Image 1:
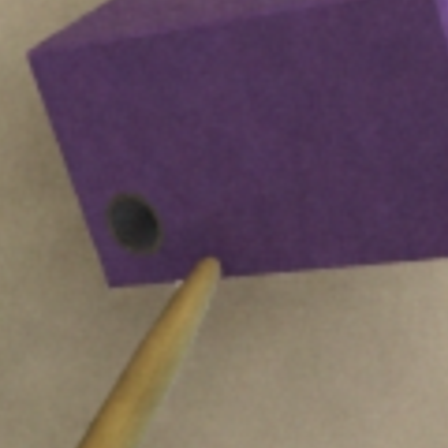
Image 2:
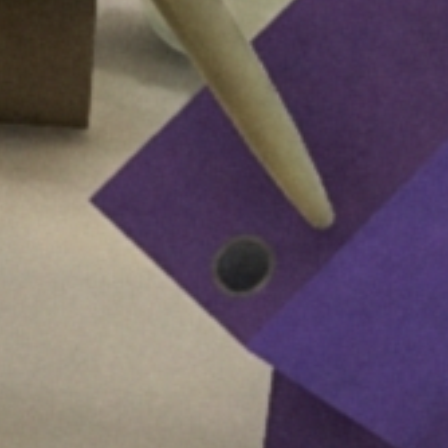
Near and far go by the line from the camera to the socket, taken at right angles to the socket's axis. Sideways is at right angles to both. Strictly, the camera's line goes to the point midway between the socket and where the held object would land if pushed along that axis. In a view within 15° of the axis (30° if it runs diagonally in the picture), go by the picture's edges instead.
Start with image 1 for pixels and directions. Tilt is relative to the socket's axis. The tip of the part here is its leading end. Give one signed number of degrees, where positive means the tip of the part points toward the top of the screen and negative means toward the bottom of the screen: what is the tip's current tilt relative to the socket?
11
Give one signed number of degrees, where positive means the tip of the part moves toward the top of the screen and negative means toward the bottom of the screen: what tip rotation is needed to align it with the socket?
-11
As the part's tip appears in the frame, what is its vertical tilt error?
Tip tilted up
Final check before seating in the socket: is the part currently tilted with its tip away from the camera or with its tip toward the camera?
It is tilted with its tip 3° away from the camera.
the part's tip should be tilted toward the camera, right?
yes
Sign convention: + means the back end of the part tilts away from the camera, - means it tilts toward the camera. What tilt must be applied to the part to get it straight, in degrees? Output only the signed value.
+3
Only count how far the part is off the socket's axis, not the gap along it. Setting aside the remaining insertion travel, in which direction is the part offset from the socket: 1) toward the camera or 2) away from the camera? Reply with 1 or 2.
1
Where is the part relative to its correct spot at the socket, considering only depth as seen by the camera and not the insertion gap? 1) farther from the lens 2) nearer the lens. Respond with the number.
2
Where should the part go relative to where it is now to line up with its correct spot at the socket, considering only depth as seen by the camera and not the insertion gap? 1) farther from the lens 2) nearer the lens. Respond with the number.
1
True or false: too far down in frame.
True
